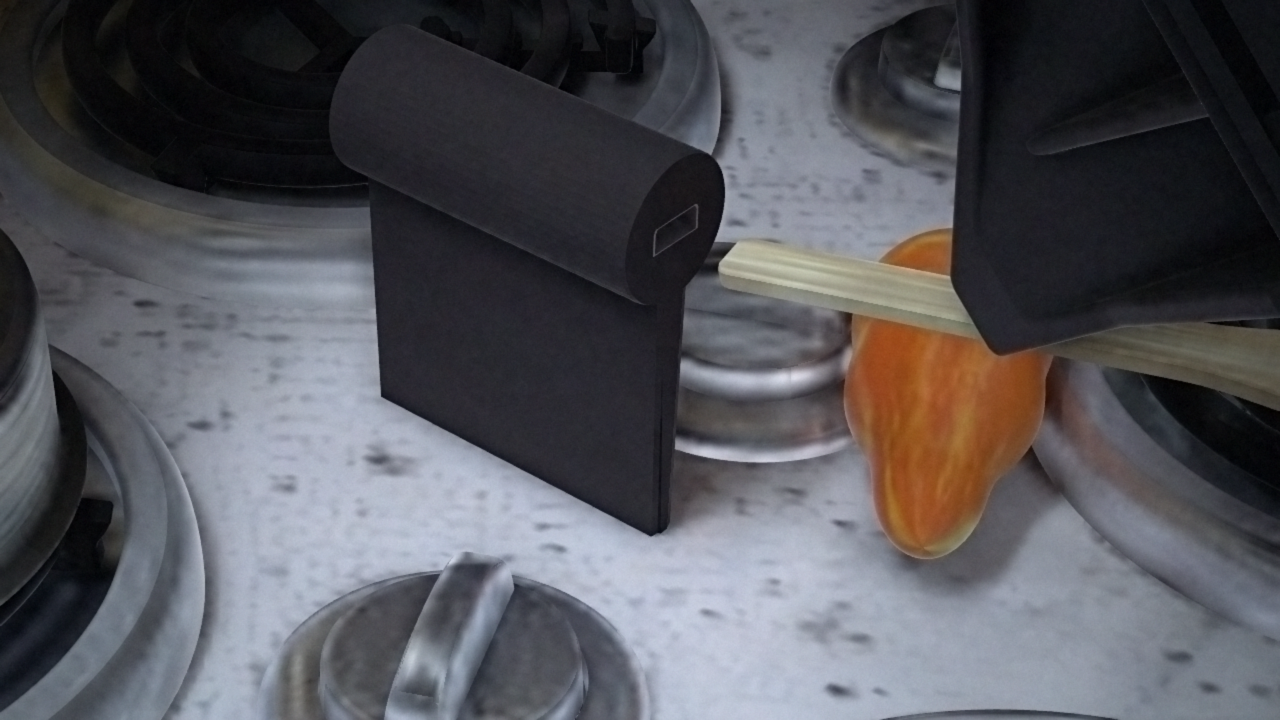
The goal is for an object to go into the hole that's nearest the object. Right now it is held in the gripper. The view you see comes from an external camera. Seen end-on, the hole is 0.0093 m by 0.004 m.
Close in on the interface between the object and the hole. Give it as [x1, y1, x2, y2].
[560, 140, 870, 450]
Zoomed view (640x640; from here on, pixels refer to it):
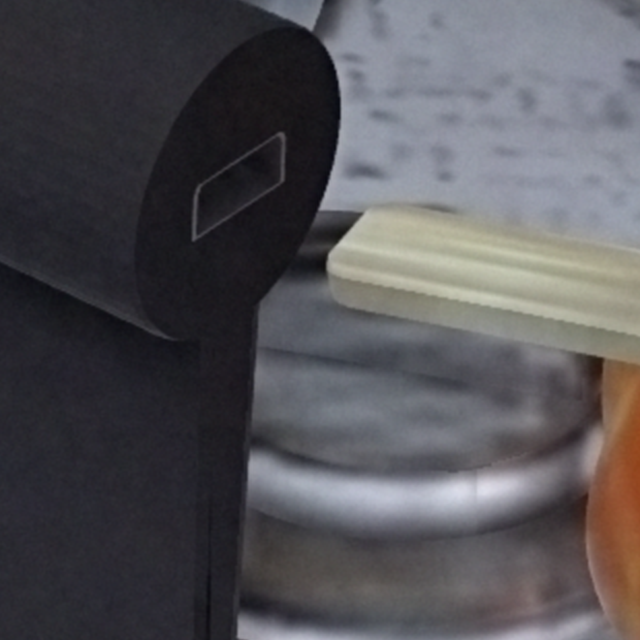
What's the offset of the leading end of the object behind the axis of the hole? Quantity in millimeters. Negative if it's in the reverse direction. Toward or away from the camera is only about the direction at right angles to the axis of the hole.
-3
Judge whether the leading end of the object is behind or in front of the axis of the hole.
in front
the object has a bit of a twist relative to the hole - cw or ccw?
ccw
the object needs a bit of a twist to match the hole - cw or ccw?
cw
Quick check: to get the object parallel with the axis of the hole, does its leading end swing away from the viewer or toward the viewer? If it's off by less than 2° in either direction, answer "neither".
toward
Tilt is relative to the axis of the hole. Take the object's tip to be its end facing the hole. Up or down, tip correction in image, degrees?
Up 11°
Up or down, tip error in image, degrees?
Down 11°
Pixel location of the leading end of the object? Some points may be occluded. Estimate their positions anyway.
[352, 249]
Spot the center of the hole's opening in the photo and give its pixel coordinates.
[239, 184]
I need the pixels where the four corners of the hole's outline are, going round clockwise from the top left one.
[197, 188], [282, 132], [280, 181], [195, 238]
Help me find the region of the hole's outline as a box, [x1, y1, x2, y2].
[195, 132, 282, 238]
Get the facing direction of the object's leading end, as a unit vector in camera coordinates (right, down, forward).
[-0.82, -0.18, 0.54]
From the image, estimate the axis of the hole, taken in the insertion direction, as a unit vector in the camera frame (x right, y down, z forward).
[-0.78, -0.38, 0.50]
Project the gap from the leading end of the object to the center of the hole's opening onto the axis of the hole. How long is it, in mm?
12 mm
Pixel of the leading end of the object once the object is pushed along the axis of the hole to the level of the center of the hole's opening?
[210, 185]
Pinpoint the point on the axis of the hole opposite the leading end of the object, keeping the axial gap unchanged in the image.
[380, 248]
